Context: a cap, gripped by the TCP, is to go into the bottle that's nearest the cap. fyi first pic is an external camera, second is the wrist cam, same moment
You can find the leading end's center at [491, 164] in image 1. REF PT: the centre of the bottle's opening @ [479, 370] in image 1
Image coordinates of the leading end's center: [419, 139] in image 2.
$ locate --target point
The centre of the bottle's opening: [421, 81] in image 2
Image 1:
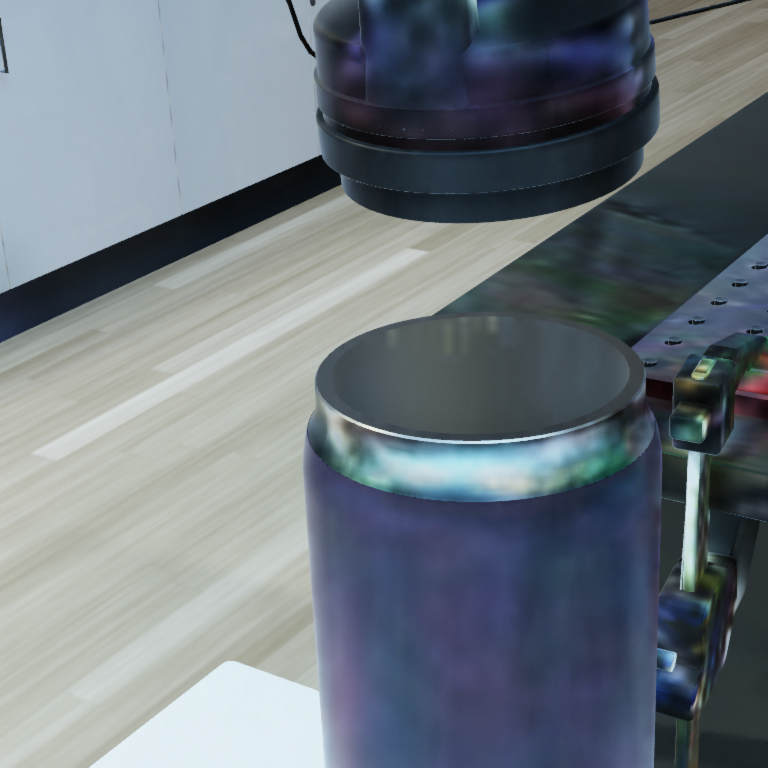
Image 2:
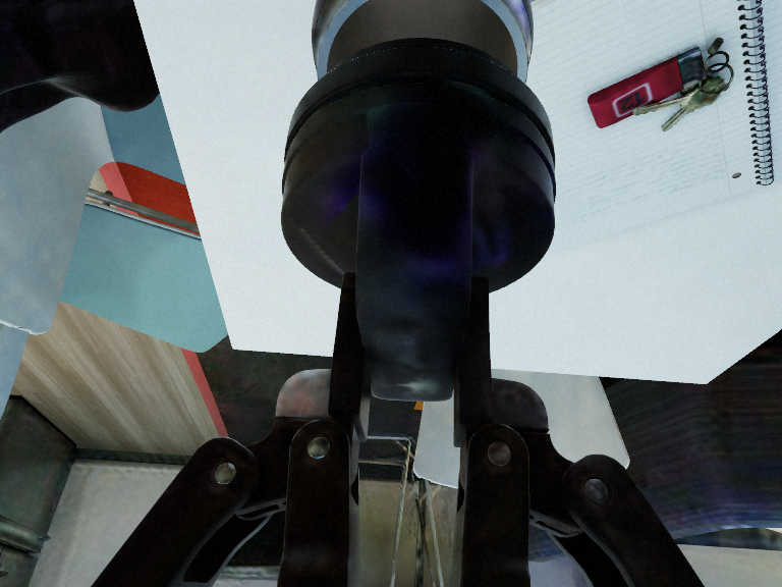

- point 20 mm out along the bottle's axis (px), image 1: [477, 290]
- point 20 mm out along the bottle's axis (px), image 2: [421, 115]
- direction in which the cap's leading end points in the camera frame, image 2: [0.05, -0.88, 0.48]
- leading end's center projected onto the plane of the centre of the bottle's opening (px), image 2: [419, 50]
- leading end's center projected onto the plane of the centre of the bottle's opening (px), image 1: [494, 351]

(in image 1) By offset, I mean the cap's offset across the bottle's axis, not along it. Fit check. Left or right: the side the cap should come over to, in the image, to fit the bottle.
Left

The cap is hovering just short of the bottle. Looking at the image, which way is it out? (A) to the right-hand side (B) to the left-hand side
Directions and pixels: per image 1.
A

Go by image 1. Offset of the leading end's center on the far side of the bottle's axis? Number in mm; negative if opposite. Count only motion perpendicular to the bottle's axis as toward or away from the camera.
11.5

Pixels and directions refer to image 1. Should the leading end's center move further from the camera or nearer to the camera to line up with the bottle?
nearer

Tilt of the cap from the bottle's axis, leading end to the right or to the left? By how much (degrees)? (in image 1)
right, 3°

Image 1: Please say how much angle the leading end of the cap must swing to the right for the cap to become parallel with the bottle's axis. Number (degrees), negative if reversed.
-3

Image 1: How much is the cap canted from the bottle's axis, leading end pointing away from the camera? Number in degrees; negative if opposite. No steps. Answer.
5

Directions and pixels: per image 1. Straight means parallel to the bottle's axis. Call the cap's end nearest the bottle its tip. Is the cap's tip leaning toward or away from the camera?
It's leaning away from the camera.
